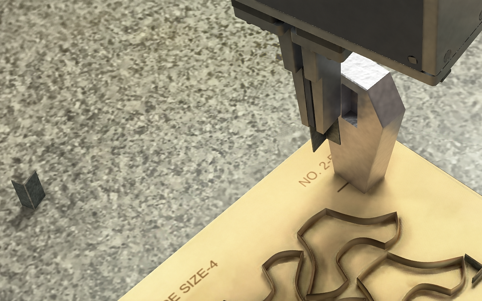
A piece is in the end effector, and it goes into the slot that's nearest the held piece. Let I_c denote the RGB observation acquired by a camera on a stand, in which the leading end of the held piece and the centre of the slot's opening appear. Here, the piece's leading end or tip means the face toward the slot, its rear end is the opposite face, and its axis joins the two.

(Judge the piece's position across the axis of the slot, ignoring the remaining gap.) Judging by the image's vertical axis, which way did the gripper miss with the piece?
Down
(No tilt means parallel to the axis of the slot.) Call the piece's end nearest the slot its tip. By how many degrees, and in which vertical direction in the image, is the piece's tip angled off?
8° up
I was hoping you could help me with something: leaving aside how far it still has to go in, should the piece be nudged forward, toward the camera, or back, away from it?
forward
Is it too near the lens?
No
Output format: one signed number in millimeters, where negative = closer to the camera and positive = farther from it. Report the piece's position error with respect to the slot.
6.5
